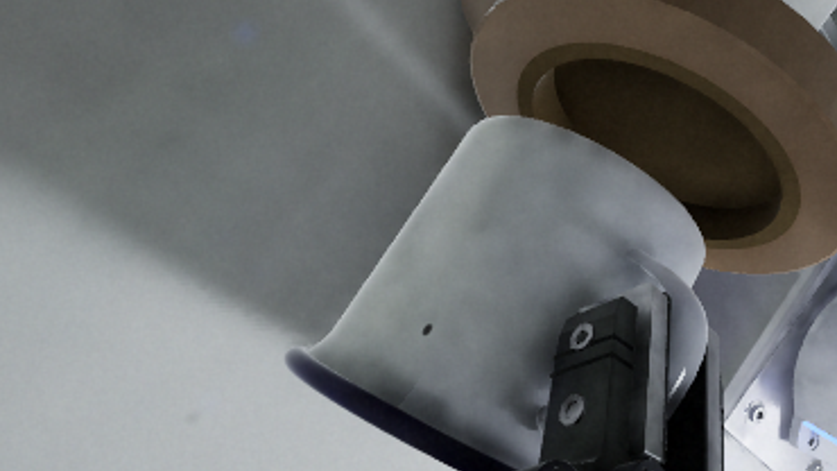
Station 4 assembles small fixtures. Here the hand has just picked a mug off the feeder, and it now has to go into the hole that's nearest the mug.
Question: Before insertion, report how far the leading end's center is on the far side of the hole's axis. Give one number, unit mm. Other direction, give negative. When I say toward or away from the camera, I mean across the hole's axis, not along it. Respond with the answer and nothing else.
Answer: +8

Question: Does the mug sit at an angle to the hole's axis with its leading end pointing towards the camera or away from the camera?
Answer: Towards

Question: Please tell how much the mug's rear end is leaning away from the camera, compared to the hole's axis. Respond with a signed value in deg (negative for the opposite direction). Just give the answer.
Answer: +7

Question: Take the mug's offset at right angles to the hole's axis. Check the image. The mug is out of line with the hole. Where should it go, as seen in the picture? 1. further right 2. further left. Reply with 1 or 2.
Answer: 1

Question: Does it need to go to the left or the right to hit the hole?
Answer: right
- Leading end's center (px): (592, 191)
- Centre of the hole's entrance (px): (652, 161)
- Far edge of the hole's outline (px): (621, 211)
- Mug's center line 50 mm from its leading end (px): (509, 335)
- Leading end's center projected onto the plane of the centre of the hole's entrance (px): (613, 155)
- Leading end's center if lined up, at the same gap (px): (631, 199)
